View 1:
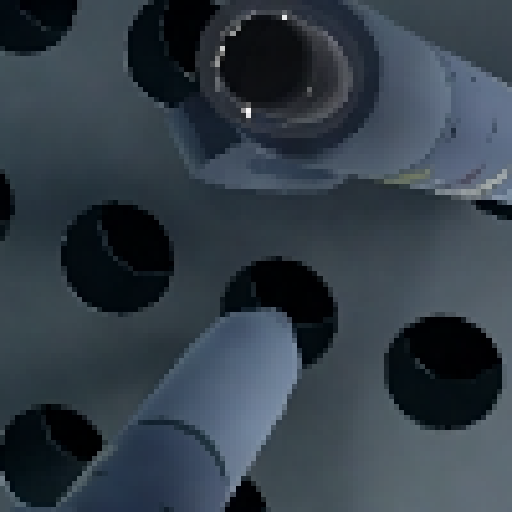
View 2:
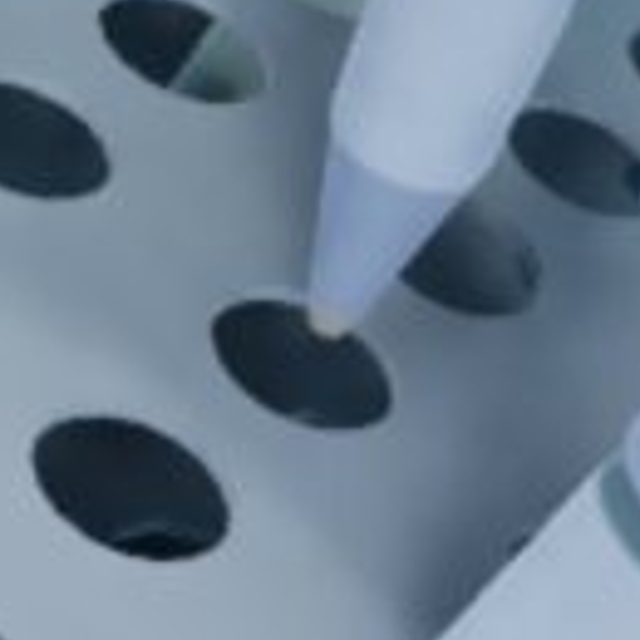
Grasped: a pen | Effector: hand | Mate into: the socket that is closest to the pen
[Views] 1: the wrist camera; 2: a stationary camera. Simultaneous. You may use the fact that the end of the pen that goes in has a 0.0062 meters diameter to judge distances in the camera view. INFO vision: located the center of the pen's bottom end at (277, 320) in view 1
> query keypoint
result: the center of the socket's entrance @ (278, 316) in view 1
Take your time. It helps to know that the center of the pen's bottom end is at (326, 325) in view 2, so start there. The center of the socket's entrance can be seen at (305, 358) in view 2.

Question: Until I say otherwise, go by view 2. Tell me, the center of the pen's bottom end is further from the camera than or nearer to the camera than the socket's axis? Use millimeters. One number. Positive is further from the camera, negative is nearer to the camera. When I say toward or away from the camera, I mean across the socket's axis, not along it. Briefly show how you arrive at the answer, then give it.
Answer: View 2: leading end at (326, 325), socket at (305, 358)
View 1: leading end at (277, 320), socket at (278, 316)
Let g be the gap along the axis, d the offset away from view 2's camera, and s the offset to the right in view 2
s ≈ 0.2 mm
In view 2 it looks 2.2 mm out along the axis: 0.79 g + 0.62 d = 2.2
In view 1 it looks 0.2 mm across the axis (right is positive): -0.87 d - 0.5 s = 0.2
Solving: g = 3.1 mm, d = -0.3 mm
Answer: -0.3
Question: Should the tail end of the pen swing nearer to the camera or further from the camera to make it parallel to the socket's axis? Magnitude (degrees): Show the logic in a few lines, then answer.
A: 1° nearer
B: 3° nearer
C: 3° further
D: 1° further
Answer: If it were straight, the pen would be seen about 53° from end-on
It's seen about 56° from end-on
Its tail end leans 56 - 53 = 3° further from the camera, so its leading end points nearer to the camera
Answer: B
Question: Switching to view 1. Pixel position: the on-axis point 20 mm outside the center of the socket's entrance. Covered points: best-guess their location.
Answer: (250, 364)
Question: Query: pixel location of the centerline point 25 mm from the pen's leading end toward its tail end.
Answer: (227, 392)
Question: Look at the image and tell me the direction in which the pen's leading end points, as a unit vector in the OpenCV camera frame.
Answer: [0.27, -0.17, 0.95]
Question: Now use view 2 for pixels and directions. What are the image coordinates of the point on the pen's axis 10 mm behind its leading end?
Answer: (386, 189)
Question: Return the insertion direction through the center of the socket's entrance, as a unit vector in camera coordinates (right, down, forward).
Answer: [-0.37, 0.73, 0.58]
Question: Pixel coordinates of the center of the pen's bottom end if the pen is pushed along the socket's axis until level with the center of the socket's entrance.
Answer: (307, 363)
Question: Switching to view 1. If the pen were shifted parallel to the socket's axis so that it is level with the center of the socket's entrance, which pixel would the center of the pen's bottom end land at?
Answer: (281, 313)
